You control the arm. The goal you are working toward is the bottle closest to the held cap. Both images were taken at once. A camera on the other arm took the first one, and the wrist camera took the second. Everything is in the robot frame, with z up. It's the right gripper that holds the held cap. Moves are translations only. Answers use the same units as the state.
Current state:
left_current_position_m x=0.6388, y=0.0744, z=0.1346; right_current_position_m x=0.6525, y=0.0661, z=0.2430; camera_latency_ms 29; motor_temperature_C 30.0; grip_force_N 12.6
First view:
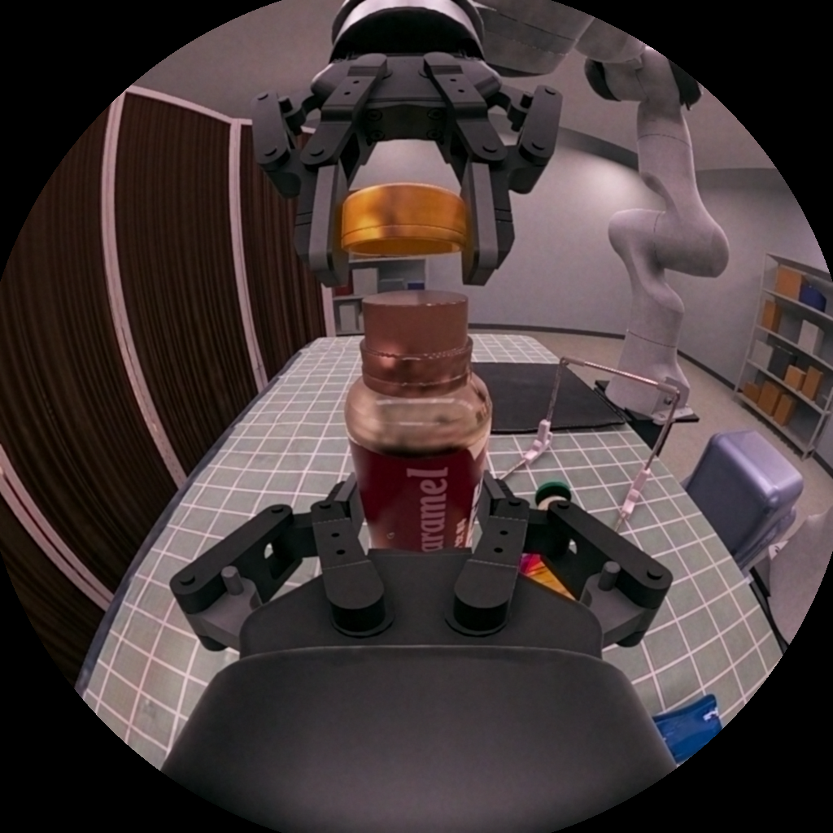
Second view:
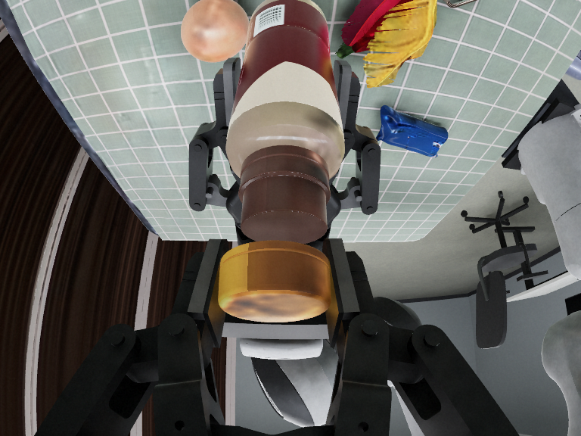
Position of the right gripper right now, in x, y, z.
x=0.6525, y=0.0661, z=0.2430
